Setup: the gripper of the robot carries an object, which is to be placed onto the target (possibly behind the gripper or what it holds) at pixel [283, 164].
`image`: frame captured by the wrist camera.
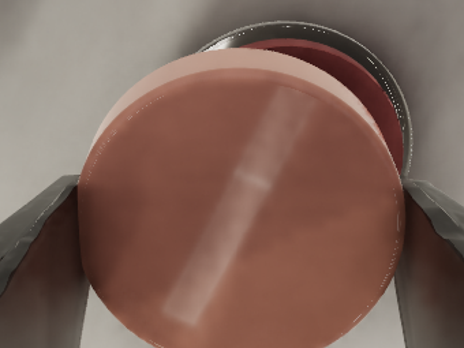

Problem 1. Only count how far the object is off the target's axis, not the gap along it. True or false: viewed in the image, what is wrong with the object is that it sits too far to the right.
False
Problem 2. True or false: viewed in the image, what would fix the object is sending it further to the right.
True
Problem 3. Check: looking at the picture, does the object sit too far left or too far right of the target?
Too far left
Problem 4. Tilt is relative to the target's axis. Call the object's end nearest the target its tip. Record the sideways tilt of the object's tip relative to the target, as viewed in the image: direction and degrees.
Right, 4°
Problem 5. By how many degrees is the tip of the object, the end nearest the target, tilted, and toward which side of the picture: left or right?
4° to the right
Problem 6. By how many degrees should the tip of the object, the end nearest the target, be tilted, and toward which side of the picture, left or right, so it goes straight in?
4° to the left
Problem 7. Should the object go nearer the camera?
No
